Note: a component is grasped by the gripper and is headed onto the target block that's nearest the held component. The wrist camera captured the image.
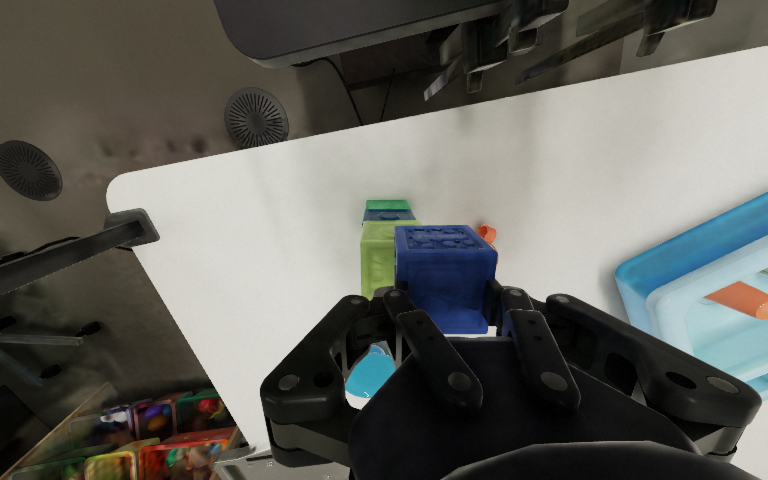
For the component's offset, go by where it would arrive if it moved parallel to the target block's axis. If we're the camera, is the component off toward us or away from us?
toward us

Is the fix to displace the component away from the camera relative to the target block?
Yes

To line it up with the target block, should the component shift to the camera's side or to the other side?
the other side

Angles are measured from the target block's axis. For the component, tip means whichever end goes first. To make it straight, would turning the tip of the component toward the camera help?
Yes

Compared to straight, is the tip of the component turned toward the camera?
No

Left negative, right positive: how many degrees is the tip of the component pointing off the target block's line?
2°

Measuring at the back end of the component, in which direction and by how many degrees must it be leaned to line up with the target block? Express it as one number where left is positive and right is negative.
-2°

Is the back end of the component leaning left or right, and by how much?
Left, 2°

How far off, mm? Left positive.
-28.9 mm

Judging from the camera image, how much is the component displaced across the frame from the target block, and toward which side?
28.9 mm toward the right
